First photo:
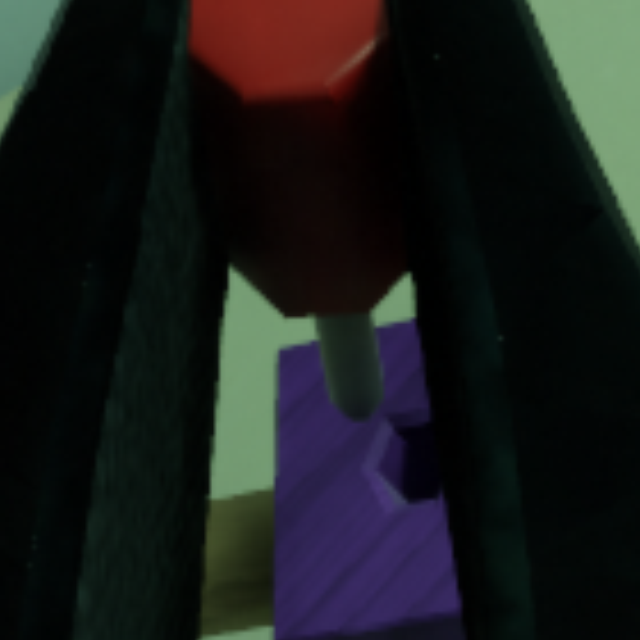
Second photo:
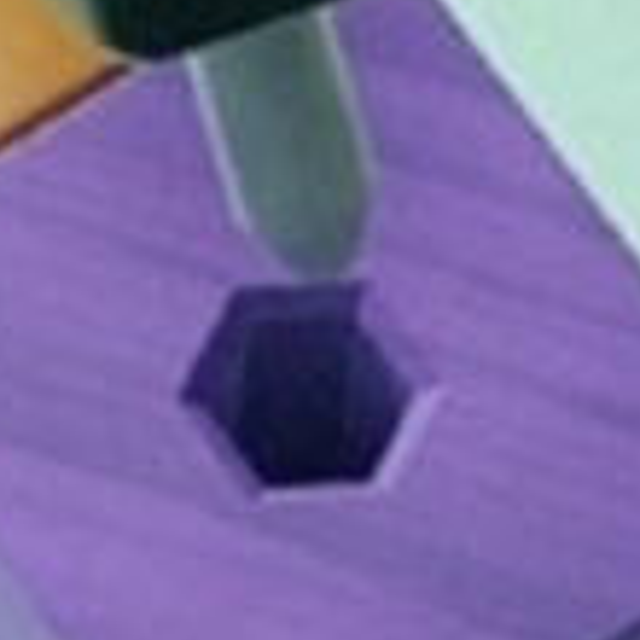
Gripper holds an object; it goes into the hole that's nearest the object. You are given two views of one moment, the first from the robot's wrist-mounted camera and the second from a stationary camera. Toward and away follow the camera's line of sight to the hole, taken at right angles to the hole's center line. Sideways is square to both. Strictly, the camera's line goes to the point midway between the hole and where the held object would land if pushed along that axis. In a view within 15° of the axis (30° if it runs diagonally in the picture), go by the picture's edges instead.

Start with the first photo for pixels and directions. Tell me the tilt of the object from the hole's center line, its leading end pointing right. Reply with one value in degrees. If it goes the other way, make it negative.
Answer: -16

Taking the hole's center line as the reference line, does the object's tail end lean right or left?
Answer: Right

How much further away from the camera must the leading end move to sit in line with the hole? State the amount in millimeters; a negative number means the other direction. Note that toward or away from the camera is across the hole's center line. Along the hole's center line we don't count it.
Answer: 0.2

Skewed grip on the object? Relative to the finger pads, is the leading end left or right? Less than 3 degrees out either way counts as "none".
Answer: none
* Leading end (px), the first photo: (360, 408)
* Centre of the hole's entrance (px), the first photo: (409, 459)
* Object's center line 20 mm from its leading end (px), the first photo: (333, 262)
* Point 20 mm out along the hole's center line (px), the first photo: (296, 346)
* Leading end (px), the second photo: (324, 260)
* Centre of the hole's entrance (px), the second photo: (310, 393)
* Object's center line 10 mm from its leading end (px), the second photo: (261, 48)
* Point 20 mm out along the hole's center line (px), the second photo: (341, 118)
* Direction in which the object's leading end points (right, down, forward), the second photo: [0.23, 0.60, 0.76]
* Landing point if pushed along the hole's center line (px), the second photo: (310, 387)
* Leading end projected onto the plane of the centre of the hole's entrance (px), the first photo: (411, 460)

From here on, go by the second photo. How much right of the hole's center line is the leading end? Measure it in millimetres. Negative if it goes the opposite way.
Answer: 0.0
